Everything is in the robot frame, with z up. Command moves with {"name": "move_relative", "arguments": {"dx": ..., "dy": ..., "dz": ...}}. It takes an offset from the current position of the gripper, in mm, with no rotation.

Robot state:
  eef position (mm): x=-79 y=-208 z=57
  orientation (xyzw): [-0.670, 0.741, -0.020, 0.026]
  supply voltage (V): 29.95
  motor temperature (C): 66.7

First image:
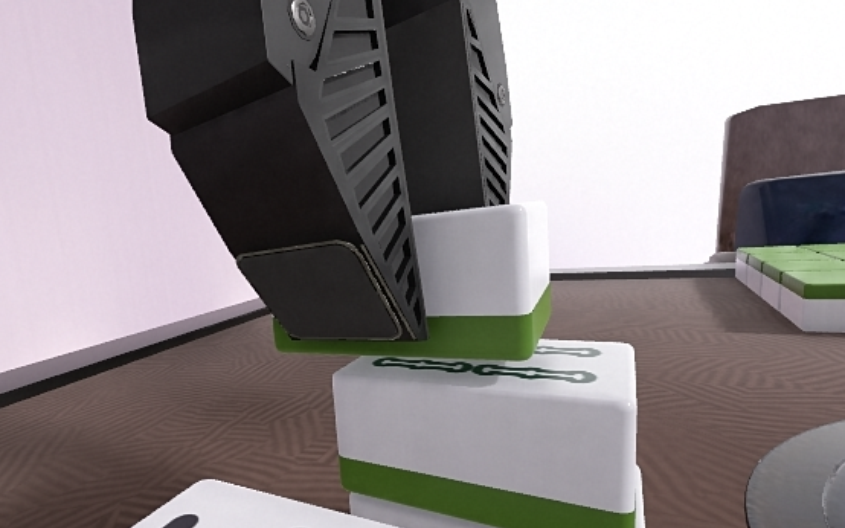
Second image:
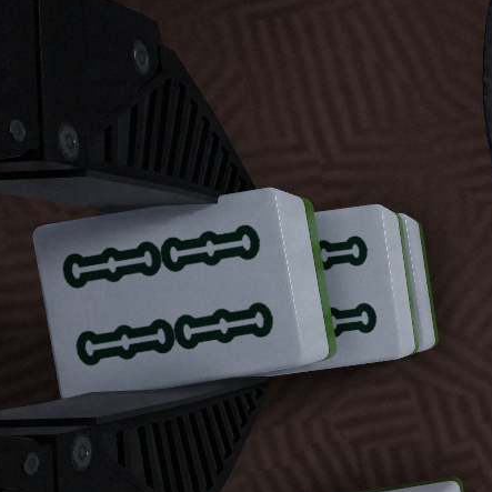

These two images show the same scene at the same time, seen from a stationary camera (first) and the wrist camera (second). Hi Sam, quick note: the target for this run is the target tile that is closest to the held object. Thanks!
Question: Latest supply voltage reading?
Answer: 29.95 V
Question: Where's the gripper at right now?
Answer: x=-79 y=-208 z=57
